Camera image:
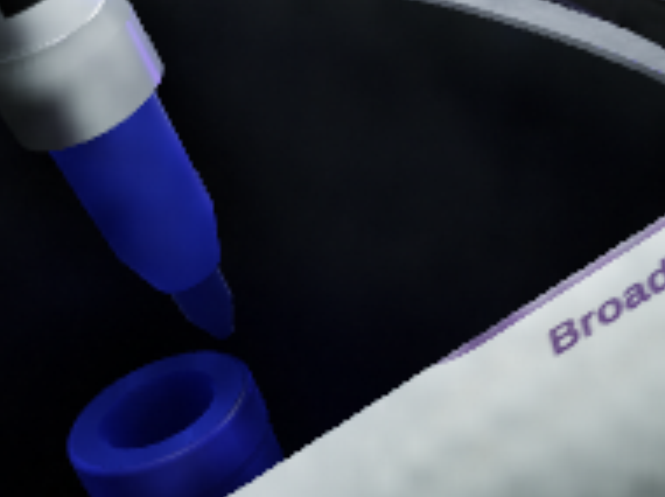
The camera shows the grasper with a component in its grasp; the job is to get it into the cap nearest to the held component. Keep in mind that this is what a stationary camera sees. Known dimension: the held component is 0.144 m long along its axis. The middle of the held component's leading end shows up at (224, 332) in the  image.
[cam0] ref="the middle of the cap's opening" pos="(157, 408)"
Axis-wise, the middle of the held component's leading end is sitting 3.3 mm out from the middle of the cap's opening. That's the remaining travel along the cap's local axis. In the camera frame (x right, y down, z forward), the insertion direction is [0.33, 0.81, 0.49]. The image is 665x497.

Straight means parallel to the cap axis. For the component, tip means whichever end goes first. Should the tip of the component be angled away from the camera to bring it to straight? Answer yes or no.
no

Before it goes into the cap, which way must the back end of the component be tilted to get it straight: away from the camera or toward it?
The back end must be tilted 6° away from the camera.

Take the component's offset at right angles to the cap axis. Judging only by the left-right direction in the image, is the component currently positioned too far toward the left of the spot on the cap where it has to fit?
No

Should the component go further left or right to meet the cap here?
left
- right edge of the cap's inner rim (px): (211, 382)
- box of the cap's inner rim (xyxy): [102, 371, 212, 446]
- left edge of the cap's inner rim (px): (102, 434)
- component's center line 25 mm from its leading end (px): (75, 76)
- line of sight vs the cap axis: 61 degrees
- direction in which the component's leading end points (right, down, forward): [0.38, 0.72, 0.59]
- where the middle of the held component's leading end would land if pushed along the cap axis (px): (240, 366)
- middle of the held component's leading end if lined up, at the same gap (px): (140, 375)
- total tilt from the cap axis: 8 degrees
